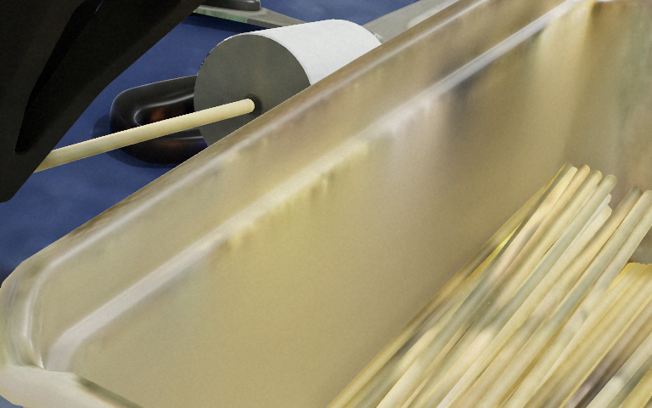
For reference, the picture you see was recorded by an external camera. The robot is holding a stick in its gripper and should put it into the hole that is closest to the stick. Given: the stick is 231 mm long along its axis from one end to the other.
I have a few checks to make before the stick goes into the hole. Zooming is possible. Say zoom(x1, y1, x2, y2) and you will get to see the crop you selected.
zoom(190, 40, 290, 140)
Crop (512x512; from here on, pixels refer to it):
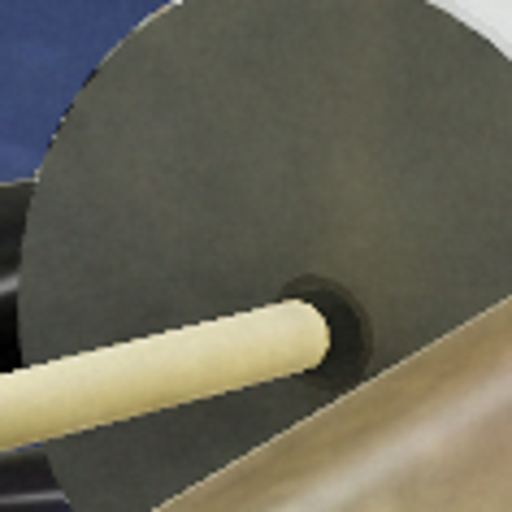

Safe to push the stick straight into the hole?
Yes. It's lined up and straight, so push it straight in.
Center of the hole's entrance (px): (320, 333)
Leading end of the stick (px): (299, 335)
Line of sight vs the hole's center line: 32°
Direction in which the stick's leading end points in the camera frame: [0.50, -0.20, 0.84]
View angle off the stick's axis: 34°
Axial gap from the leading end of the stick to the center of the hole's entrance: 3 mm
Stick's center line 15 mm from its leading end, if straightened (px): (149, 369)
